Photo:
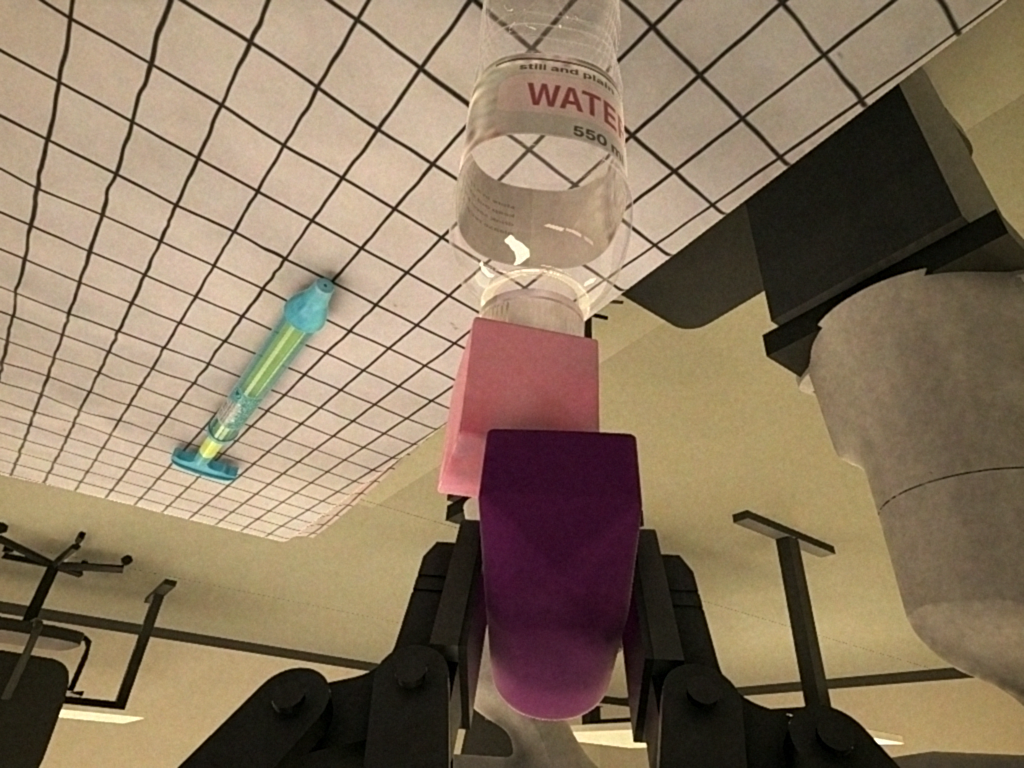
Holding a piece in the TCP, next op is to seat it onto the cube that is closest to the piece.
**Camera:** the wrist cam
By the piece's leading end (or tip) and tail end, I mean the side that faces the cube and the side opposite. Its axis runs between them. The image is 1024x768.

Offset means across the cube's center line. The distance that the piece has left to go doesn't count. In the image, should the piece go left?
Yes

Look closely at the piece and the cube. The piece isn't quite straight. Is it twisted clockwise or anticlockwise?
anticlockwise

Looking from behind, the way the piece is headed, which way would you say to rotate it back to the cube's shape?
Clockwise.

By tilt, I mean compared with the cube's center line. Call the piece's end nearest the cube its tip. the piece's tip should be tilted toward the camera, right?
yes

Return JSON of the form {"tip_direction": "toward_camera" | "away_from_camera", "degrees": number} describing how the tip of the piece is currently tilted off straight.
{"tip_direction": "away_from_camera", "degrees": 13}
